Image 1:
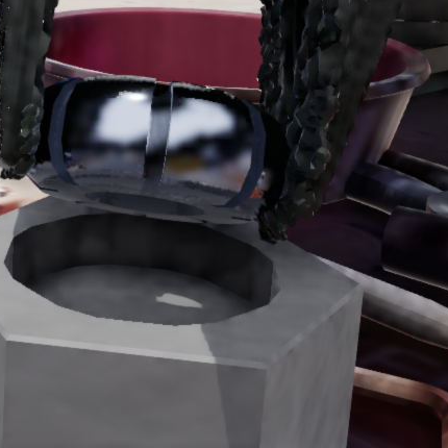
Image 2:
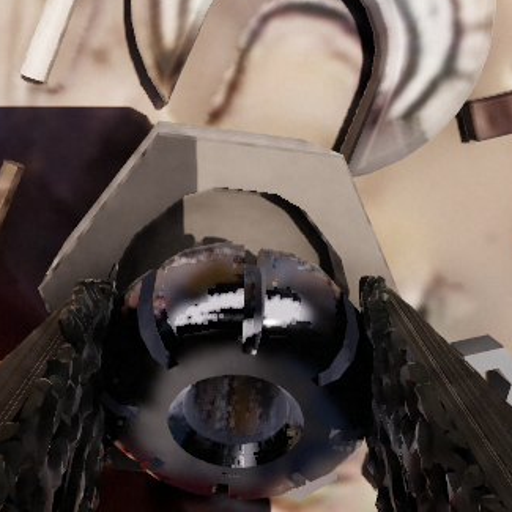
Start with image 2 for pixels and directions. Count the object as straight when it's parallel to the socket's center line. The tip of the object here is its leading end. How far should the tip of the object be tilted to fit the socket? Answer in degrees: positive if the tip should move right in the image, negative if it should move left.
-14.2°

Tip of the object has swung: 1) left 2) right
2

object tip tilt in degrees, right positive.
14.2

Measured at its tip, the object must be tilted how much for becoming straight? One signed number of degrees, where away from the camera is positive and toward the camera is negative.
+23.4°
